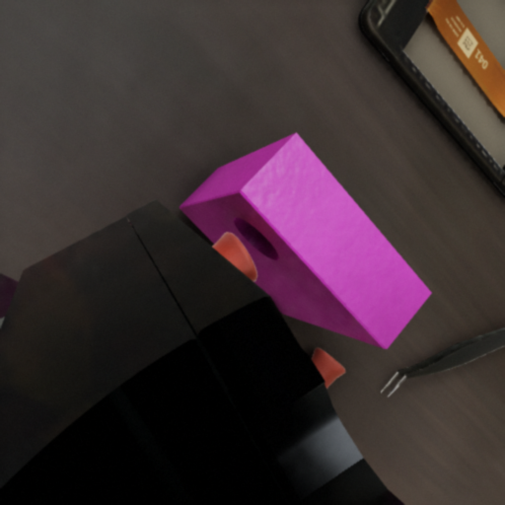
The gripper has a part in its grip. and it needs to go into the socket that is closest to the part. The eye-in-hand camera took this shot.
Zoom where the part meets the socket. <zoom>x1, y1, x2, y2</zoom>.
<zoom>200, 190, 310, 300</zoom>
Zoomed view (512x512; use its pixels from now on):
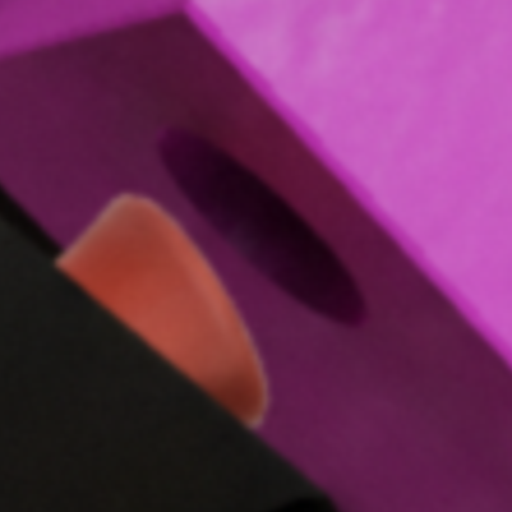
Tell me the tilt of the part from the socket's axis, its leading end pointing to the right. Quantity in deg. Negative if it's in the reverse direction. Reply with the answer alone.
16
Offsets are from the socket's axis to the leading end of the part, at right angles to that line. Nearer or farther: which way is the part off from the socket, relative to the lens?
Nearer
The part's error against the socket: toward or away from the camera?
Toward
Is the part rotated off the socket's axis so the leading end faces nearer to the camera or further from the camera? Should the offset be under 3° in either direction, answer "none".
none
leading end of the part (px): (199, 304)
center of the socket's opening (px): (260, 228)
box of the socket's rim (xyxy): [155, 126, 366, 326]
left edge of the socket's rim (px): (156, 131)
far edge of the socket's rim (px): (237, 252)
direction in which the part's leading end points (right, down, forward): [0.83, -0.50, 0.24]
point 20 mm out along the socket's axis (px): (45, 458)
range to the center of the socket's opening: 15.3 cm
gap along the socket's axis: 7.1 mm
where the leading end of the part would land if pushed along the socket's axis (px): (275, 223)
